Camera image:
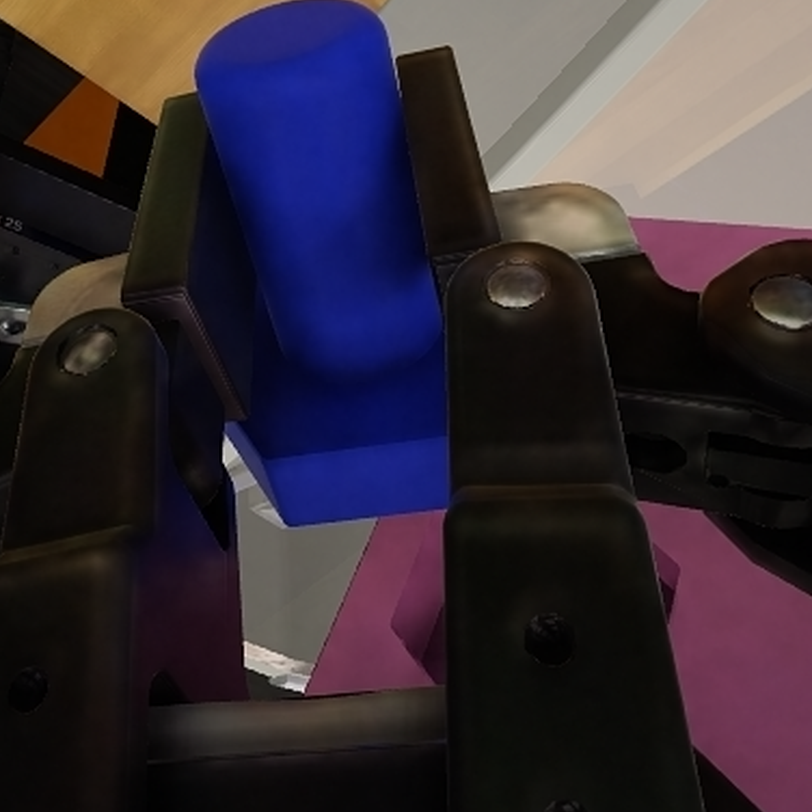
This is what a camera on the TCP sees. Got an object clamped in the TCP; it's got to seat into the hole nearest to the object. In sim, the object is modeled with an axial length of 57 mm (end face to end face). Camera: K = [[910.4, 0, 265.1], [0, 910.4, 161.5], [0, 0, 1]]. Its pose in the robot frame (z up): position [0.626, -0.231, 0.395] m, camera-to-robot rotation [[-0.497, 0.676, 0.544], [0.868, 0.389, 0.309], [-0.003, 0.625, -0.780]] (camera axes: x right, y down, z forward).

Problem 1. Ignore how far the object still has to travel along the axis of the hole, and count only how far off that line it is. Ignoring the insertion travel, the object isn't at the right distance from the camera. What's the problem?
It's too far from the camera.

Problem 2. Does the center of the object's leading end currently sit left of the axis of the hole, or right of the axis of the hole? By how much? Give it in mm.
Left, 3.5 mm

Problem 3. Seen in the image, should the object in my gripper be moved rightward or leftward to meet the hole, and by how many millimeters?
Rightward, 3.5 mm

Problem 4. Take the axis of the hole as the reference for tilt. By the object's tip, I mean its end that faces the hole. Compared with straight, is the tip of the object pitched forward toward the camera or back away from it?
The tip is pitched forward toward the camera.

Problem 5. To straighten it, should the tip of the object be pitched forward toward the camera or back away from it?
The tip should be pitched back away from the camera.

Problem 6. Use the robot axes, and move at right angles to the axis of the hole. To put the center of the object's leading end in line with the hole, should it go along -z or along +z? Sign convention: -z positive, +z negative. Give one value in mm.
-5.5

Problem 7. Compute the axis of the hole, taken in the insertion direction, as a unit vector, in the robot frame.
[0.58, 0.82, 0.00]

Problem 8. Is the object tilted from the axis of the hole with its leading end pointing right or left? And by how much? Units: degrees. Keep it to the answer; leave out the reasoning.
Left, 12.3°

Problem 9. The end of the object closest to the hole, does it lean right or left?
It leans left.

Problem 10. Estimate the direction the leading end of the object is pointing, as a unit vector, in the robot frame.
[0.71, 0.69, 0.13]

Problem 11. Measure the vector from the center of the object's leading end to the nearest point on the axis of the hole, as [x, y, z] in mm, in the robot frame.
[-4.6, 3.2, 5.5]
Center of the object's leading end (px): (377, 389)
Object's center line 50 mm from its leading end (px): (297, 83)
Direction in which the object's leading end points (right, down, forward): [0.25, 0.83, 0.49]
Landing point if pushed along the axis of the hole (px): (491, 573)
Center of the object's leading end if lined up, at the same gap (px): (420, 411)
